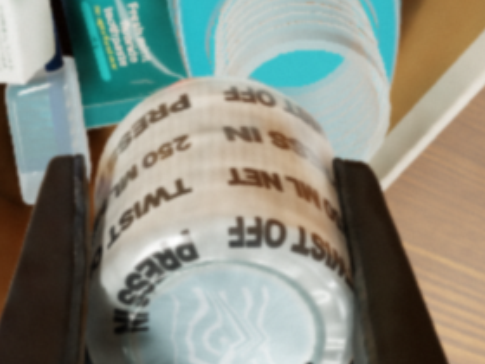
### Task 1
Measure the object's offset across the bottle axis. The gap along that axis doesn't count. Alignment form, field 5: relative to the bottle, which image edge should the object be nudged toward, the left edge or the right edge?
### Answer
Right edge
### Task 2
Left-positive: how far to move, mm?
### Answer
-12.9 mm
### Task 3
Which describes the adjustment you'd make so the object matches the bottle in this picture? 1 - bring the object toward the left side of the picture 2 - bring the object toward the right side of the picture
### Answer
2
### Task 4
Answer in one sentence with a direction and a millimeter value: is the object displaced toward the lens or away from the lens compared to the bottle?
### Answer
It is displaced 5.5 mm away from the lens.
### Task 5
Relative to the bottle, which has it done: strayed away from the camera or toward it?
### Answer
away
